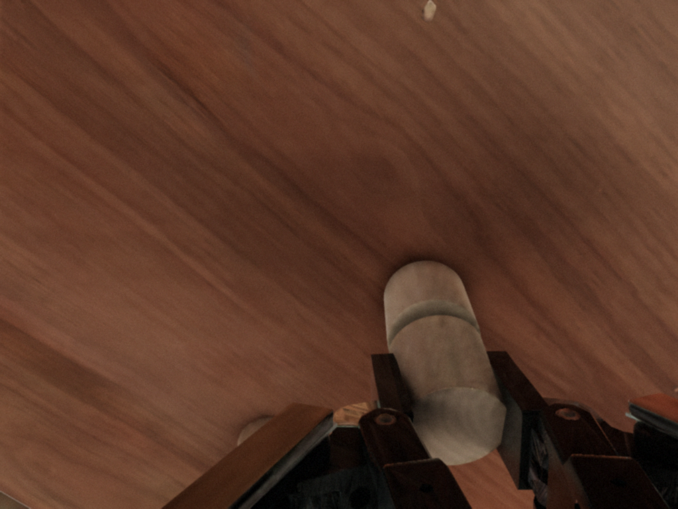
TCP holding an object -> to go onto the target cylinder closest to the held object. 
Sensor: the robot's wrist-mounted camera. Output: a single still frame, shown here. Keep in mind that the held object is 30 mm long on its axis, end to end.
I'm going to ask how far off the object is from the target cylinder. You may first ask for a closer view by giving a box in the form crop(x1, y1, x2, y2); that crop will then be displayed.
crop(300, 280, 510, 490)
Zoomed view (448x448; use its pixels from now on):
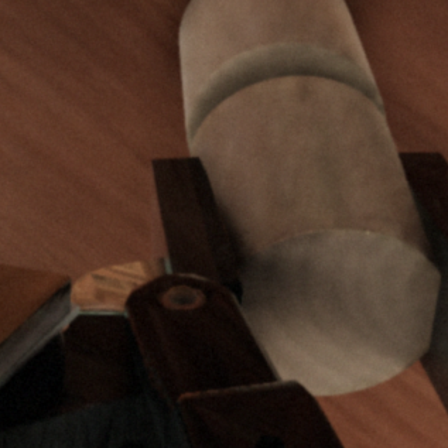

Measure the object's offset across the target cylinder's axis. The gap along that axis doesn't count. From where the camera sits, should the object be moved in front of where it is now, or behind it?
in front

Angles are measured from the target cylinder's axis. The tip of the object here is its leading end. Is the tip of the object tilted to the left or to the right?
The tip is tilted to the left.

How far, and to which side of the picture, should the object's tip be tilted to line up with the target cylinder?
2° to the right

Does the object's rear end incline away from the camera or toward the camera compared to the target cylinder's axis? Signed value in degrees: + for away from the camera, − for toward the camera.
6

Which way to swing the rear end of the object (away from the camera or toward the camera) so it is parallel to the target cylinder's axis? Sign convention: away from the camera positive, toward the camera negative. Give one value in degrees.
-6

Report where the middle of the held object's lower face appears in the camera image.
[289, 155]

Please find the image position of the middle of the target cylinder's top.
[286, 131]

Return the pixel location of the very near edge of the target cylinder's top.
[267, 45]

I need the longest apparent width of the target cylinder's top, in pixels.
201 px

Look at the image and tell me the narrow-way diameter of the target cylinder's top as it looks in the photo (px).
168 px

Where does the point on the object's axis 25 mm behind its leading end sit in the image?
[323, 285]

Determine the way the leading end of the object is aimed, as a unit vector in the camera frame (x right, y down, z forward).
[-0.02, -0.49, 0.87]

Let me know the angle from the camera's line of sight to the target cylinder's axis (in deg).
33 degrees

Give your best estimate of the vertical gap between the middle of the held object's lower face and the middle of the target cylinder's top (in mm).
3.8 mm

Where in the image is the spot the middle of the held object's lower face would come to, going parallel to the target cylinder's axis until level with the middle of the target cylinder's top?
[286, 140]

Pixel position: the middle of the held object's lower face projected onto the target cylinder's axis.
[289, 146]

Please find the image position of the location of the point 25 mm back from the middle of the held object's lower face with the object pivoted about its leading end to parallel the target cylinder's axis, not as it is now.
[314, 269]
